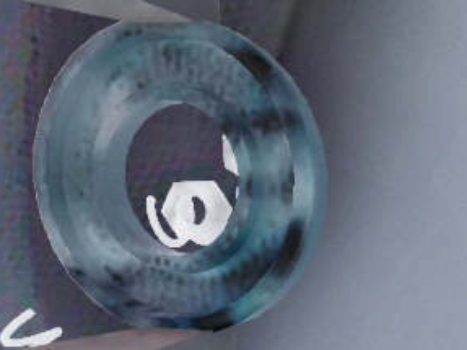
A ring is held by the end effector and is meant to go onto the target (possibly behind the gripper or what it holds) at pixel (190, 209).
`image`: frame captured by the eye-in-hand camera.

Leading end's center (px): [189, 179]
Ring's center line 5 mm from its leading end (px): [170, 178]
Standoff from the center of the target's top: 0.005 m
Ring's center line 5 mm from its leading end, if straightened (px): [175, 178]
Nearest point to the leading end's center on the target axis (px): [177, 209]
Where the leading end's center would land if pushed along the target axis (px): [202, 180]

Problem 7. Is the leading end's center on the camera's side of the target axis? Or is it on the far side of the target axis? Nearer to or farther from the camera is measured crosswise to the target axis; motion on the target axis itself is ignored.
Camera's side

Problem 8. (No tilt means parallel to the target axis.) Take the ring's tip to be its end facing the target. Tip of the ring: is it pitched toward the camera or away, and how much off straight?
Toward, 9°

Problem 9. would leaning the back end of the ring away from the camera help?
no
